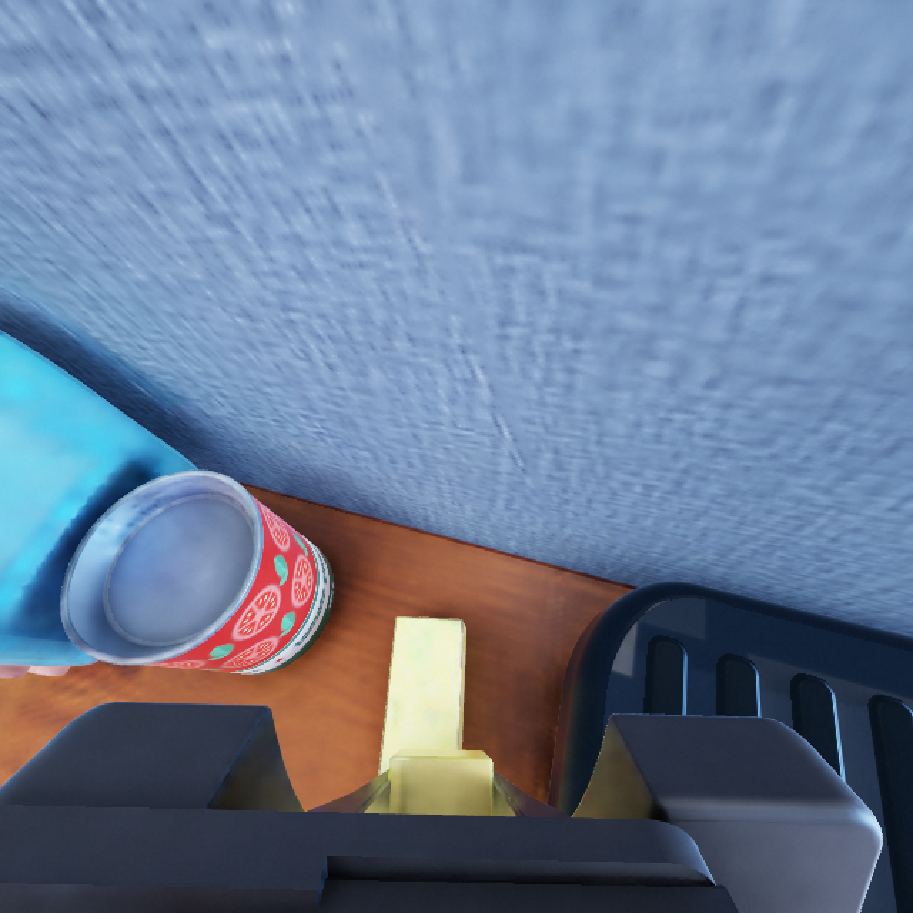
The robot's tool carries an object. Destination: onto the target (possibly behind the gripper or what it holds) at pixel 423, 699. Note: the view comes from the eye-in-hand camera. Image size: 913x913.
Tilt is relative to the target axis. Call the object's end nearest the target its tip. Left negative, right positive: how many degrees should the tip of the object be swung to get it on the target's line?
5.4°
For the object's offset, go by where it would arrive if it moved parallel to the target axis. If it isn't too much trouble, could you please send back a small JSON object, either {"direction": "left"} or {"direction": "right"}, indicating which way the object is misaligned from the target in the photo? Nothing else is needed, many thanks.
{"direction": "right"}
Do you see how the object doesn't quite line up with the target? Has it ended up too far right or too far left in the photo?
It's ended up too far right.
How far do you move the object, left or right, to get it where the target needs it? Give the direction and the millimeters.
9 mm left
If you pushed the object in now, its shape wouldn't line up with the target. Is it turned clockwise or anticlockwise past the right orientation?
It's turned anticlockwise past it.
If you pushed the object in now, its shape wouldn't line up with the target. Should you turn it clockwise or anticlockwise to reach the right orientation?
Turn it clockwise.
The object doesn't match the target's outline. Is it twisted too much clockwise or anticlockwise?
anticlockwise
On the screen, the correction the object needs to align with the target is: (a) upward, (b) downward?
(a) upward
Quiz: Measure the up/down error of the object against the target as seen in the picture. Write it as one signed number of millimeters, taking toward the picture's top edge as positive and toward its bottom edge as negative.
-29 mm
